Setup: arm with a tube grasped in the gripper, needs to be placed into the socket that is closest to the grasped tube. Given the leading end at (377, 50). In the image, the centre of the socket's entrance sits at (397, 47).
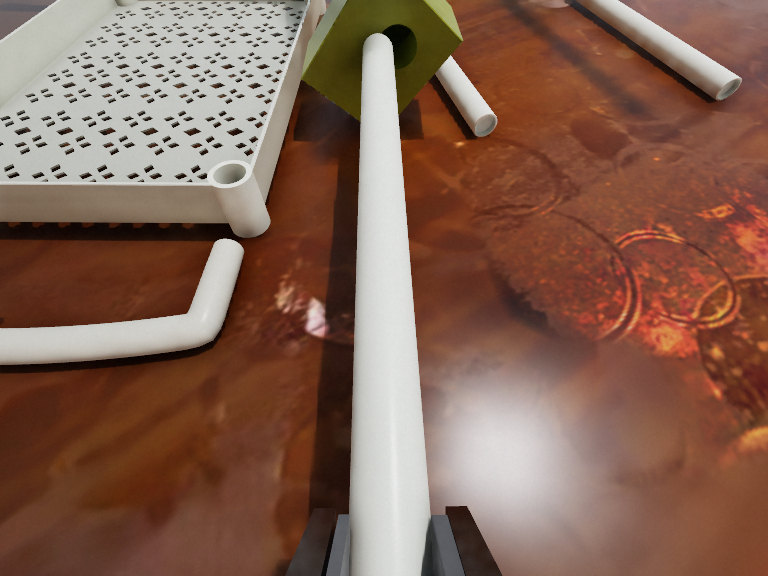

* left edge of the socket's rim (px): (377, 50)
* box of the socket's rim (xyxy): [377, 24, 417, 69]
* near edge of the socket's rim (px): (395, 24)
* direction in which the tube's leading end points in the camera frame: [-0.02, -0.82, 0.58]
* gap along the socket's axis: 2.2 mm
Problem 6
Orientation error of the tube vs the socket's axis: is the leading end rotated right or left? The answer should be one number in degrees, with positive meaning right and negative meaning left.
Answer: 0
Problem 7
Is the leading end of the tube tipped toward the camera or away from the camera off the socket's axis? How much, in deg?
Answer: away, 1°
